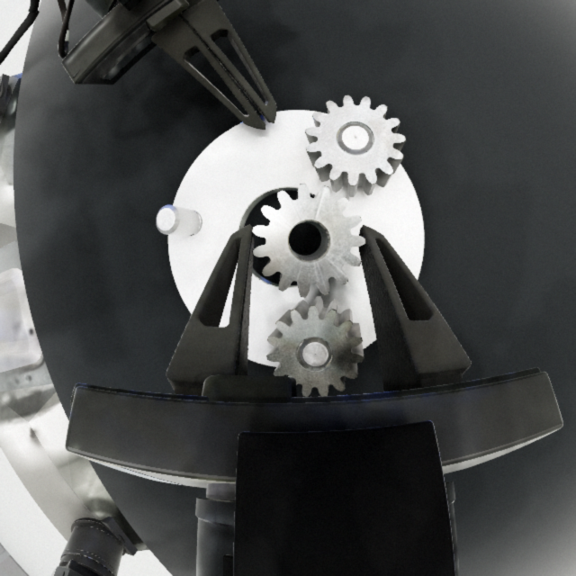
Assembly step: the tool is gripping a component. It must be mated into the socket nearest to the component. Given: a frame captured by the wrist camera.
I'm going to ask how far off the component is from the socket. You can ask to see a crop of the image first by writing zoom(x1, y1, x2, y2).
zoom(190, 110, 480, 400)
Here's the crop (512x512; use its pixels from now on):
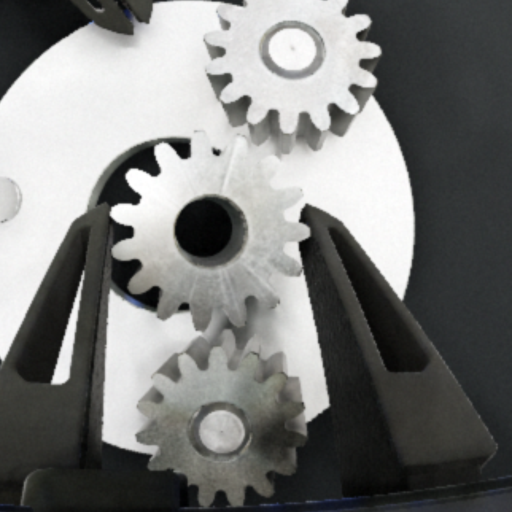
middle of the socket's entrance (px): (168, 224)
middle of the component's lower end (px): (203, 228)
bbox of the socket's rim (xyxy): [85, 136, 259, 312]
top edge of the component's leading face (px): (203, 146)
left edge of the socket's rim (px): (83, 226)
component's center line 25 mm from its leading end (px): (210, 231)
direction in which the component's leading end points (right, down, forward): [0.00, -0.19, 0.98]
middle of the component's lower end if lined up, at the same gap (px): (159, 222)
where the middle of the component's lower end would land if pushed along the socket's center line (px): (208, 229)
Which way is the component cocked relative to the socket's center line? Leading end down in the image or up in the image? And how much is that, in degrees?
up, 4 degrees
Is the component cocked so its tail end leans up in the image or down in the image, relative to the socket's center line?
down
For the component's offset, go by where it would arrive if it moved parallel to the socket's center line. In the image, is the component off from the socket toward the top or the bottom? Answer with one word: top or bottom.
bottom
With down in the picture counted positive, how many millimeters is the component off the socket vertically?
1.5 mm
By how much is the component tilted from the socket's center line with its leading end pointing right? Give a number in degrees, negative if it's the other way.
-11
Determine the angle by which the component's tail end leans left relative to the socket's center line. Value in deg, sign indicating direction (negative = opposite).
-11
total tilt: 12 degrees
